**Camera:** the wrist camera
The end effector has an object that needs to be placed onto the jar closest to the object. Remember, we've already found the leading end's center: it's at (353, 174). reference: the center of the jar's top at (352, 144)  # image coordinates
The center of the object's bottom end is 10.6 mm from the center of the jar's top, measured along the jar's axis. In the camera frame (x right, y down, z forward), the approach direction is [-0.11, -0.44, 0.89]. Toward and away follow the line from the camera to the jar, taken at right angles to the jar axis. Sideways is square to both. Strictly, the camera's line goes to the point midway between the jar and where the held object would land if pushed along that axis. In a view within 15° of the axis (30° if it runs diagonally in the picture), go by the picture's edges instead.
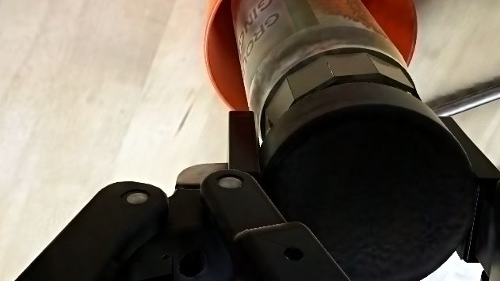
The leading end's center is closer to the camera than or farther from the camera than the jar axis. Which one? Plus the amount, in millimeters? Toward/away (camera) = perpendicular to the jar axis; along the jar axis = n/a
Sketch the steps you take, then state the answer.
Leading end at (353, 174), jar at (352, 144)
Gap along the axis ≈ 10.6 mm
Pushed straight on, it lands at (342, 148)
Its miss has a component of 0.0 px farther from the camera
Scale that way ≈ 3.06 px/mm
Offset = 0.0 / 3.06 = 0.0 mm
=> 0.0 mm
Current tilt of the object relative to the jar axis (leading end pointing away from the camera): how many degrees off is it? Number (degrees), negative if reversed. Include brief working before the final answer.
If it were straight, the object would be seen about 42° from end-on
It's seen about 31° from end-on
Its tail end leans 42 - 31 = 11° closer to the camera, so its leading end points farther from the camera
=> +11
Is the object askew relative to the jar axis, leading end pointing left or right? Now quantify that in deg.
right, 1 degree
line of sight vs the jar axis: 39 degrees
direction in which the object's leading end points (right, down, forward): [-0.02, -0.29, 0.96]
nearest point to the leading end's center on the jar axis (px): (364, 170)
